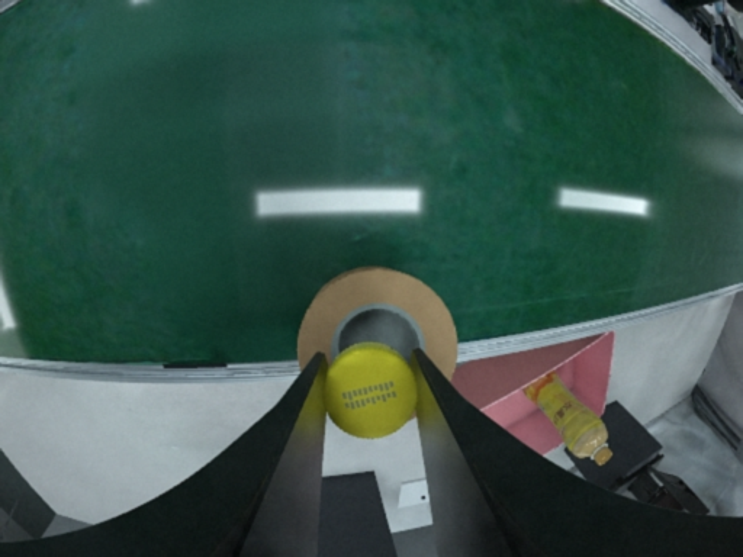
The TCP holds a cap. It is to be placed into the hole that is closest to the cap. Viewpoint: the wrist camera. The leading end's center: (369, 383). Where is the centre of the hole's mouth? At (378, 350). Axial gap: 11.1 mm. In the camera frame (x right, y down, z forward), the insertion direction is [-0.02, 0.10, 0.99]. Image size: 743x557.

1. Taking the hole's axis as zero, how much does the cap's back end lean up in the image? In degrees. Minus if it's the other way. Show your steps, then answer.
Leading end at (369, 383)
10 mm back along its center line: (369, 389)
If it were straight, that would be at (370, 389)
The difference has a component of 0.2 px up in the image
At about 2.78 px/mm, that's 0.2 / 2.78 = 0.1 mm
Its back end leans asin(0.1 / 10) = 1° that way, so its leading end points down in the image
Answer: 1
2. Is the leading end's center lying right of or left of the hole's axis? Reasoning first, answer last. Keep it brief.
Leading end at (369, 383), hole at (378, 350)
Gap along the axis ≈ 11.1 mm
Pushed straight in, it lands at (369, 377)
Its miss has a component of 9.2 px left
Scale that way ≈ 2.47 px/mm
Offset = 9.2 / 2.47 = 3.7 mm
Answer: Left
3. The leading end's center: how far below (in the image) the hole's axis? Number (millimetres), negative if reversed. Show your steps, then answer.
Leading end at (369, 383), hole at (378, 350)
Gap along the axis ≈ 11.1 mm
Pushed straight in, it lands at (369, 377)
Its miss has a component of 27.2 px down in the image
Scale that way ≈ 2.42 px/mm
Offset = 27.2 / 2.42 = 11.2 mm
Answer: 11.2
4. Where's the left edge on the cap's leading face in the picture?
(327, 382)
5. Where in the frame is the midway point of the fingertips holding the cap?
(365, 356)
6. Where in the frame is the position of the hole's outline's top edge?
(378, 308)
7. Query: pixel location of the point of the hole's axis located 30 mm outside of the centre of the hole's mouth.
(382, 361)
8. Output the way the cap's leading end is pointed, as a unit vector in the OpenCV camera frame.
[-0.01, 0.11, 0.99]
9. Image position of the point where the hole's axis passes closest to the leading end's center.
(379, 353)
